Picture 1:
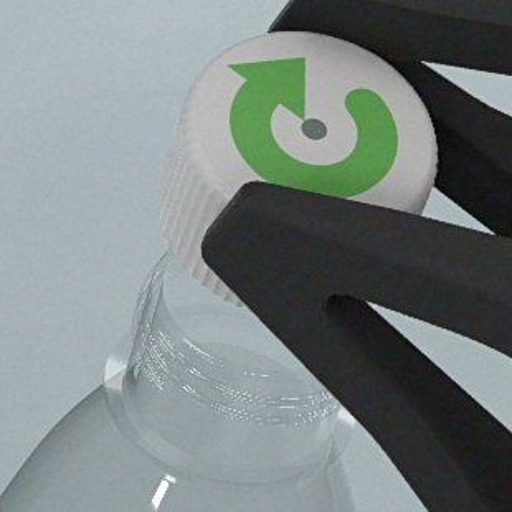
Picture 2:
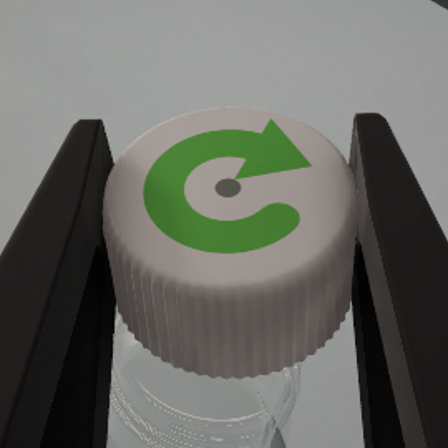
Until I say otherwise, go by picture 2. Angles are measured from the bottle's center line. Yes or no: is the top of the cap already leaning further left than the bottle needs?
yes

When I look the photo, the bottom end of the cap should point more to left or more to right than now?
left

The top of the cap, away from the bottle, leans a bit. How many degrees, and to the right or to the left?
13° to the left

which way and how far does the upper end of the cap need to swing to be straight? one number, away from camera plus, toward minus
+5°
